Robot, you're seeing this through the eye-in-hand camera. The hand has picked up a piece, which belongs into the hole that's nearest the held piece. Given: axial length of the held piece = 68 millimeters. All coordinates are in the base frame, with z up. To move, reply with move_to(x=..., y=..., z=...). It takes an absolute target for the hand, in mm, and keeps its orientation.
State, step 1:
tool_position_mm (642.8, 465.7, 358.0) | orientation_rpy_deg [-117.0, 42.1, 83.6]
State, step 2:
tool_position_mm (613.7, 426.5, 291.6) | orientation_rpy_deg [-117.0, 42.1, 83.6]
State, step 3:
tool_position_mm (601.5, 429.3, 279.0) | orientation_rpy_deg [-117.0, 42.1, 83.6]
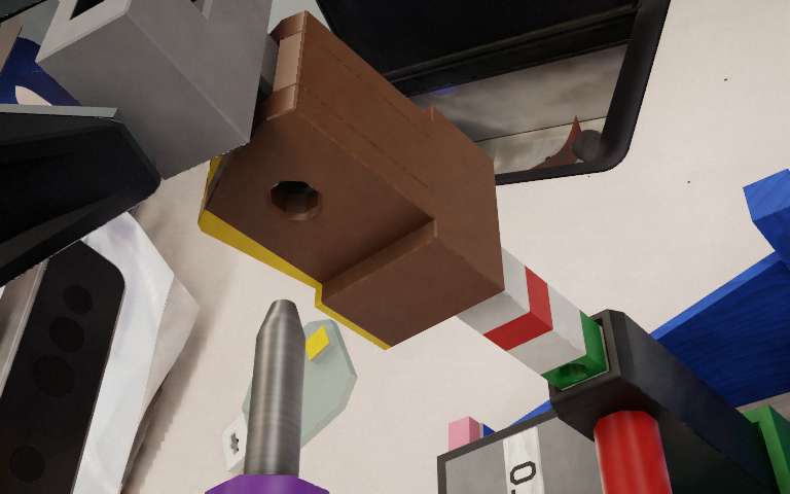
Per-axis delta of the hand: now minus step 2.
(-12.2, 2.8, -12.6)
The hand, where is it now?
(601.5, 429.3, 279.0)
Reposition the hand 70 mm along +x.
move_to(x=671.5, y=429.3, z=279.0)
